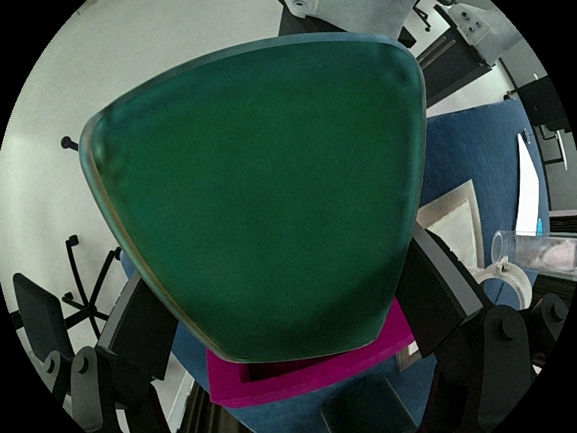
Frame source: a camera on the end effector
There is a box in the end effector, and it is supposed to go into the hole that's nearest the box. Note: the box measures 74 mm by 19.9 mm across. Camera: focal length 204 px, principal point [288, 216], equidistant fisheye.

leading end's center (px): [297, 342]
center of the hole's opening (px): [300, 351]
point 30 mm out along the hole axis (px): [293, 331]
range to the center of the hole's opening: 12.7 cm
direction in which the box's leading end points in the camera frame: [0.16, 0.84, 0.52]
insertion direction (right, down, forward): [0.15, 0.84, 0.53]
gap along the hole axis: 21 mm
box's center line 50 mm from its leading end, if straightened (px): [278, 281]
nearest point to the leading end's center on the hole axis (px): [295, 338]
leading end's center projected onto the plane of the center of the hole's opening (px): [301, 355]
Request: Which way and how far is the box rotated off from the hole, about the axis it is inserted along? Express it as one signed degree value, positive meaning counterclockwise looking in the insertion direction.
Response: -12°
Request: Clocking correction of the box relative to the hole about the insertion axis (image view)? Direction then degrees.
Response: CCW 12 deg
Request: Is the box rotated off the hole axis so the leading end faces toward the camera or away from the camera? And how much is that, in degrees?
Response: toward, 1°
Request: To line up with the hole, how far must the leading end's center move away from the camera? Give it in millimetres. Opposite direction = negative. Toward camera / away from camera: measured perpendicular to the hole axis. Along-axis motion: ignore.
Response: 2
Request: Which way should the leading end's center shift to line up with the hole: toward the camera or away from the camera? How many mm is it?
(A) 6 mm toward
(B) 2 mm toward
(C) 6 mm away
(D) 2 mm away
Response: D
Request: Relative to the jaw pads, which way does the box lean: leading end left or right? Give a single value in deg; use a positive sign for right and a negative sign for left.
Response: 0
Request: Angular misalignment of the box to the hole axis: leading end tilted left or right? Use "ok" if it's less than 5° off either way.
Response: ok
